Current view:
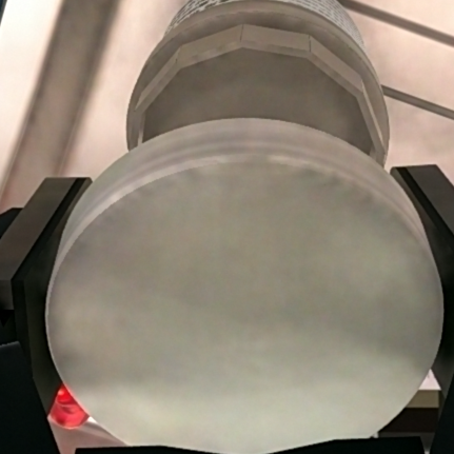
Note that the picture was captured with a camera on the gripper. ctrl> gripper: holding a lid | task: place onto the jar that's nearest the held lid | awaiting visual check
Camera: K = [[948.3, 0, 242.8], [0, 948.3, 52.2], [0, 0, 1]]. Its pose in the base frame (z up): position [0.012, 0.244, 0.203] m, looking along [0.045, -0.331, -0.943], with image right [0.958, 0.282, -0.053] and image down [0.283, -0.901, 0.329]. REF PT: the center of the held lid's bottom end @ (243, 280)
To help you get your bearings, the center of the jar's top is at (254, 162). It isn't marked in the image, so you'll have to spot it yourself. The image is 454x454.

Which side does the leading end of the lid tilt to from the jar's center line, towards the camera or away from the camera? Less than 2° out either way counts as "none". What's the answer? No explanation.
Towards
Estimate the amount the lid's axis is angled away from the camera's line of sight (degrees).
38
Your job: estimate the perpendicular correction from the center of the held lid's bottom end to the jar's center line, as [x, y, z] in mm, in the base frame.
[-0.1, 0.0, 0.0]
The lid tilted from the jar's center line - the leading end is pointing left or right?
Left
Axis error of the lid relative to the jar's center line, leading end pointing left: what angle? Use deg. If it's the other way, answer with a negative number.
5
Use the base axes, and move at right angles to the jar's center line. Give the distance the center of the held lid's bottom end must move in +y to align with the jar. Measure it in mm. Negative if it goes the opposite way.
0.0
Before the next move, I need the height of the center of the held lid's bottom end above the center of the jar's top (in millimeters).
37.6
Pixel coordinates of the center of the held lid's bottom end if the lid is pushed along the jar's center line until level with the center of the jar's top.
(254, 162)
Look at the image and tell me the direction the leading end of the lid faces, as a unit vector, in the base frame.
[-0.09, 0.07, -0.99]
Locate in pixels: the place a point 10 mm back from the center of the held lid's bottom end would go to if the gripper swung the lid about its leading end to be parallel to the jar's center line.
(239, 322)
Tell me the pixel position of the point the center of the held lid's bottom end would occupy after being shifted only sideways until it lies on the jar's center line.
(243, 280)
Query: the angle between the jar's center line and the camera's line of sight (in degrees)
26
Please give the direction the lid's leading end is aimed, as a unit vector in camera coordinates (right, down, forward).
[-0.02, -0.41, 0.91]
